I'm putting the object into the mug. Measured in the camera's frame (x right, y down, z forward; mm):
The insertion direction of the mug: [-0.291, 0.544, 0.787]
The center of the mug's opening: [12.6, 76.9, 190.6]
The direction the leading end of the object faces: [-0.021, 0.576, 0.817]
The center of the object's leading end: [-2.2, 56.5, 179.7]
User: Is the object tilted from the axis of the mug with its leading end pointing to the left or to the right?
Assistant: right

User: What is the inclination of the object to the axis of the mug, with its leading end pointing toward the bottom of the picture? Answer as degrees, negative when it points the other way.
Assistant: 1

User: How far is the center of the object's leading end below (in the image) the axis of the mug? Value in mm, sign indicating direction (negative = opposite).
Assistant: -10.5

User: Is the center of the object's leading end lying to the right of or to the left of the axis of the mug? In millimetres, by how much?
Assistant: left, 20.1 mm
